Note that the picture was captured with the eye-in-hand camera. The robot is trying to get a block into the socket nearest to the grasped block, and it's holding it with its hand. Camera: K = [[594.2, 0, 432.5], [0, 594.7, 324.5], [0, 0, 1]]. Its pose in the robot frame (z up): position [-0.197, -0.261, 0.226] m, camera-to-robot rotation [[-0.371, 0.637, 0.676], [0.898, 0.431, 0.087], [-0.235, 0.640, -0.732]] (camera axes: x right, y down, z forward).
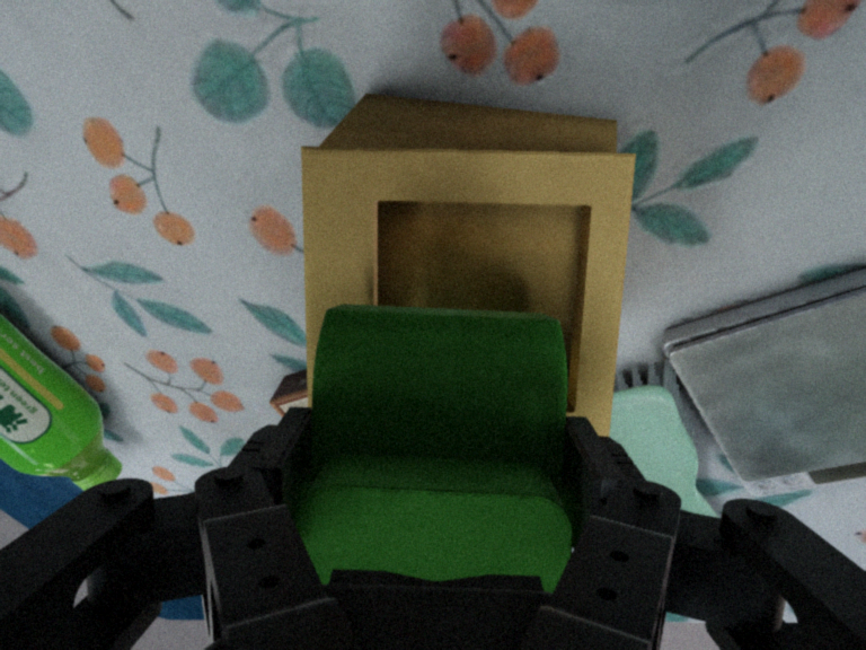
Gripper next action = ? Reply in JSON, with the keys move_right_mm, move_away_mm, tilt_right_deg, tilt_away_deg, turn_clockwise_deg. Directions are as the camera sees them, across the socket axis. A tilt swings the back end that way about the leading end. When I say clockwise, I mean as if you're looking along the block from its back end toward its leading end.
{"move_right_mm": 15.8, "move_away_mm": -27.4, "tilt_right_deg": -1, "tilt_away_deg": 8, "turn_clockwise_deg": -1}
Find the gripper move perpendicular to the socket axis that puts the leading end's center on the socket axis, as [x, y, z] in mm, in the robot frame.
[-27.1, -1.3, -16.2]
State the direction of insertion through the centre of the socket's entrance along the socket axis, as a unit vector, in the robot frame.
[0.51, 0.00, -0.86]
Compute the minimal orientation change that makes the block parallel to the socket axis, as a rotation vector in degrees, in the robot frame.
[-3, 7, -2]
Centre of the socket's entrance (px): (478, 310)
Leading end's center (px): (437, 409)
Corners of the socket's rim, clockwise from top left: (373, 200), (591, 205), (575, 412), (373, 407)
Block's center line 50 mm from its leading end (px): (436, 461)
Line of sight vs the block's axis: 13°
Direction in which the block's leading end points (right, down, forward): [0.01, -0.09, 1.00]
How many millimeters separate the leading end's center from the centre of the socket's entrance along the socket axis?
Hard to tell when looking along the axis: roughly 5 to 25 mm. A side view would settle it.
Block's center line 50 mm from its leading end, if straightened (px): (436, 489)
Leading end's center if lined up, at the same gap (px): (480, 317)
